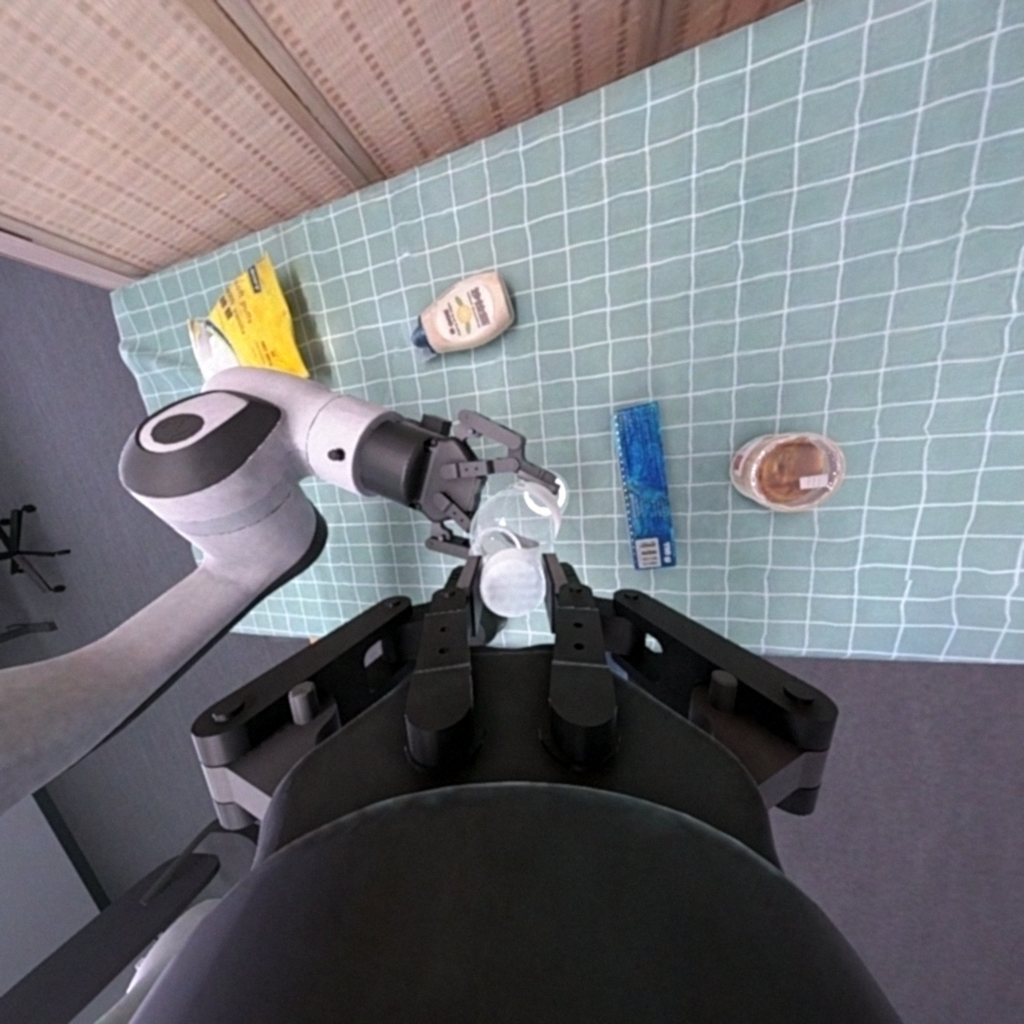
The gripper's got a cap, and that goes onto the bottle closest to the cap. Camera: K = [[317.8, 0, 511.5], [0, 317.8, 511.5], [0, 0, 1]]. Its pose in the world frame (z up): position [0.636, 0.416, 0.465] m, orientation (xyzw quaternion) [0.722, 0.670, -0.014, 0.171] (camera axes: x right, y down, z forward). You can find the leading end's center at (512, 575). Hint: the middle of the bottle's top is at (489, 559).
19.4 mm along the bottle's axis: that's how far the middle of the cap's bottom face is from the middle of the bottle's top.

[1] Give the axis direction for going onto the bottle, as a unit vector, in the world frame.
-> [0.00, 0.00, -1.00]
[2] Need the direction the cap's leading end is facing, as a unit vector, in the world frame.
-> [-0.10, -0.25, -0.96]
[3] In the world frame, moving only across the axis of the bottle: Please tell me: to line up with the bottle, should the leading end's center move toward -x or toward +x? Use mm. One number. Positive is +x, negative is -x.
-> -0.7
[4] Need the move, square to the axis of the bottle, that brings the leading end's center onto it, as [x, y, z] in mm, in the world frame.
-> [-0.7, -18.2, 0.0]
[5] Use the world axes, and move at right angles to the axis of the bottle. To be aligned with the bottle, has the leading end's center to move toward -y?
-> yes
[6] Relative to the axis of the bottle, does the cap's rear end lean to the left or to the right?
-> right
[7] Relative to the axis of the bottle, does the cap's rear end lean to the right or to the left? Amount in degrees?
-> 15° right
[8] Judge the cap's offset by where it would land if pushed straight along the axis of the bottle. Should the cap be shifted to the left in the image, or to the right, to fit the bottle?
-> It should be shifted to the left.
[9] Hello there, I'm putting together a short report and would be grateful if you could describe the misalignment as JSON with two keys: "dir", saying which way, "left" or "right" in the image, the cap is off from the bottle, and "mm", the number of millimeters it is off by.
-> {"dir": "right", "mm": 18.2}
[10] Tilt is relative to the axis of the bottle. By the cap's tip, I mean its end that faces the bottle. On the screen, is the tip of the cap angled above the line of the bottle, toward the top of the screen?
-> Yes
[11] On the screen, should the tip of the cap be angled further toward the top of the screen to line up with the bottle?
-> No
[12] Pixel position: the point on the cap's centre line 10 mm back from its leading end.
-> (512, 586)
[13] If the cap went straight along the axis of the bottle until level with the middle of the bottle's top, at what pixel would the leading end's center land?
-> (521, 560)
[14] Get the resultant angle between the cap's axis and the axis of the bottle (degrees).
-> 16
